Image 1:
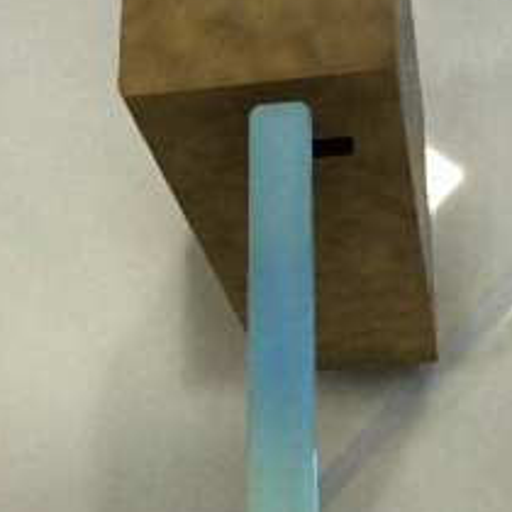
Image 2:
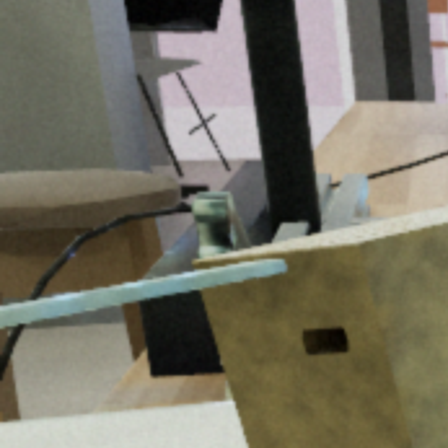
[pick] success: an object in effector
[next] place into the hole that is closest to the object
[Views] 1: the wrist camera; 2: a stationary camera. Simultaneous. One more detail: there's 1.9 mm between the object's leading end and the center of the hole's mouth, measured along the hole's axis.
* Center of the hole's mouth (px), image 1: x=321, y=148
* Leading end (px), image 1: x=280, y=108
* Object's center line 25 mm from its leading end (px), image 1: x=280, y=403
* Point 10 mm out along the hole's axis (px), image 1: x=324, y=251
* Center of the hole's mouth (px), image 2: x=325, y=341
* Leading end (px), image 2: x=271, y=266
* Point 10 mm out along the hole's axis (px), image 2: x=235, y=369
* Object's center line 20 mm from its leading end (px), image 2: x=58, y=312
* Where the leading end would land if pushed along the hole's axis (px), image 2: x=287, y=262
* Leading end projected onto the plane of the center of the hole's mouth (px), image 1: x=280, y=88
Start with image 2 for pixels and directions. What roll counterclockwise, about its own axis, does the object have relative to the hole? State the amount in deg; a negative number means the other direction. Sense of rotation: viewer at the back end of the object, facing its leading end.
-1
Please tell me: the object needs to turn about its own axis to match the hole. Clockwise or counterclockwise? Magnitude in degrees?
Counterclockwise, 1°
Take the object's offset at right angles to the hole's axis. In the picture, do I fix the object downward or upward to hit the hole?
Fix it downward in the picture.
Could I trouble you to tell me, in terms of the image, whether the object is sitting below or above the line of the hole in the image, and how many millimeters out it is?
Above, 8 mm
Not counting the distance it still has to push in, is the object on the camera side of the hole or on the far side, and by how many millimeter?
On the far side, 1 mm.
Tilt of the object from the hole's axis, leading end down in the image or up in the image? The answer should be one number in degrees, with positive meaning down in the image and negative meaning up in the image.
1
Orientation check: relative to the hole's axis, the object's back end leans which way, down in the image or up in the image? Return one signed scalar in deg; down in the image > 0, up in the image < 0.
-1
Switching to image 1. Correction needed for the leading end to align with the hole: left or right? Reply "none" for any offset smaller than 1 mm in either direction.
Right
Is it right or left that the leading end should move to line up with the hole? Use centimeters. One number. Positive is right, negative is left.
0.3
